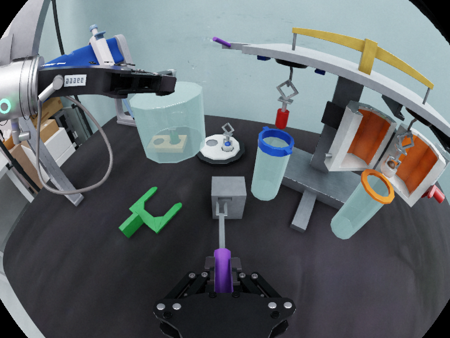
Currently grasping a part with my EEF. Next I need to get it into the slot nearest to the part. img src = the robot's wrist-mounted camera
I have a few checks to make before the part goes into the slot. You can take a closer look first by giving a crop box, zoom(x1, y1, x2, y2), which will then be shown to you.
zoom(170, 150, 270, 250)
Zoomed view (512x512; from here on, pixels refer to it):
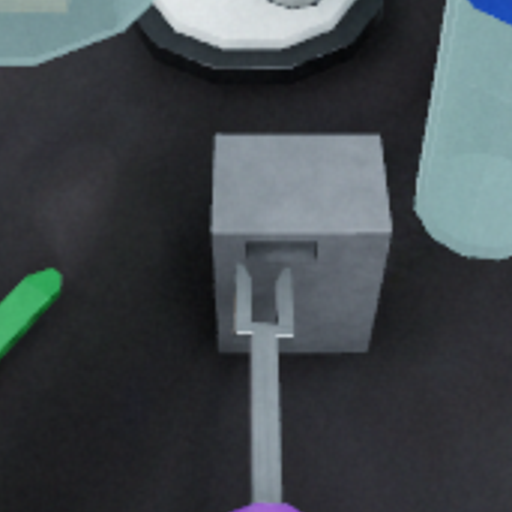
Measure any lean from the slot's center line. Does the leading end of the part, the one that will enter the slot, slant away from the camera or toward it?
away
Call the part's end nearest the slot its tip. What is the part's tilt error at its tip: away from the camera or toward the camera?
The tip is off by 8° away from the camera.
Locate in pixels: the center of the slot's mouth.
(281, 251)
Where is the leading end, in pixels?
(262, 270)
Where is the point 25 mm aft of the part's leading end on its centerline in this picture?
(263, 350)
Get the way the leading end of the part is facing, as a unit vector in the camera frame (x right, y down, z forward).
[-0.02, -0.59, 0.81]
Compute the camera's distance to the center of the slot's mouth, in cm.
23.0 cm
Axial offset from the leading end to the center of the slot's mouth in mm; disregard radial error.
5 mm
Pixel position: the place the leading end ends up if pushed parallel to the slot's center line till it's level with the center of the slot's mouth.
(262, 255)
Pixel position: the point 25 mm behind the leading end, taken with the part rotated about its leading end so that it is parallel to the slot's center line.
(263, 358)
